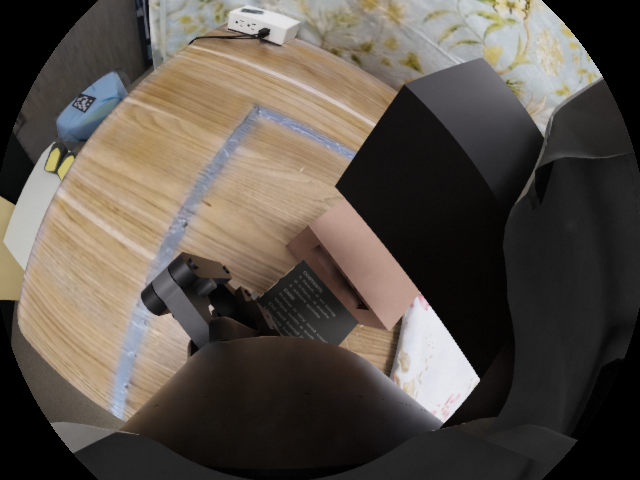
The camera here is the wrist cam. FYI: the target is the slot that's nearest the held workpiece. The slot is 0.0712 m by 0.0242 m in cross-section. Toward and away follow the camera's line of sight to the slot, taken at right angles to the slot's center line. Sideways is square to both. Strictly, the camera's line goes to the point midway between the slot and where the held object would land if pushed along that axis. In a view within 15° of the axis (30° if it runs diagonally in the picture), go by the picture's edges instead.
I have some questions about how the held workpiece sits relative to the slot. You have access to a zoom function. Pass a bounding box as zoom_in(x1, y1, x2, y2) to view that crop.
zoom_in(240, 210, 390, 360)
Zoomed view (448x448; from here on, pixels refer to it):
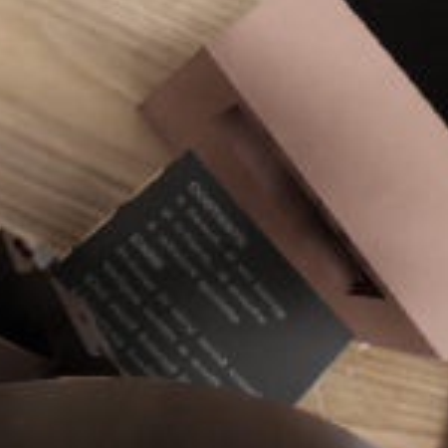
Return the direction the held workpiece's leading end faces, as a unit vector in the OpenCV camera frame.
[0.67, -0.58, 0.46]
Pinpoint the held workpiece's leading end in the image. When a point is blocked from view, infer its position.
(260, 249)
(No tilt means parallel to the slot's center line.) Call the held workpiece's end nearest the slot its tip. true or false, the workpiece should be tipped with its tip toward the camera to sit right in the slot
true
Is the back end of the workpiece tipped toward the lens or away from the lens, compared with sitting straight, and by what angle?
Toward the lens, 3°
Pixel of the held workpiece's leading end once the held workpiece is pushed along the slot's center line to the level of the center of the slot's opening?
(301, 211)
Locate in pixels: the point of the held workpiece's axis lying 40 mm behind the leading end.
(159, 349)
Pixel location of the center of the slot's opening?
(296, 208)
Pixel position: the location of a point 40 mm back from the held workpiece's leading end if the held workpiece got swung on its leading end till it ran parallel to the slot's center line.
(153, 344)
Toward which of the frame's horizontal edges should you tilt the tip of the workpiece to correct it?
Toward the bottom edge
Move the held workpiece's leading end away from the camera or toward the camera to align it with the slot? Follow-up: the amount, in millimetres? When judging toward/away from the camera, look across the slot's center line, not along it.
Unclear from this view: somewhere between 2.0 mm toward and 9.0 mm away. I'd look again from closer, or from another side.
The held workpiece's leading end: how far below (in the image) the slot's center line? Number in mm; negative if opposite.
+1.6
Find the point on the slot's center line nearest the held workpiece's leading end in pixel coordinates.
(255, 246)
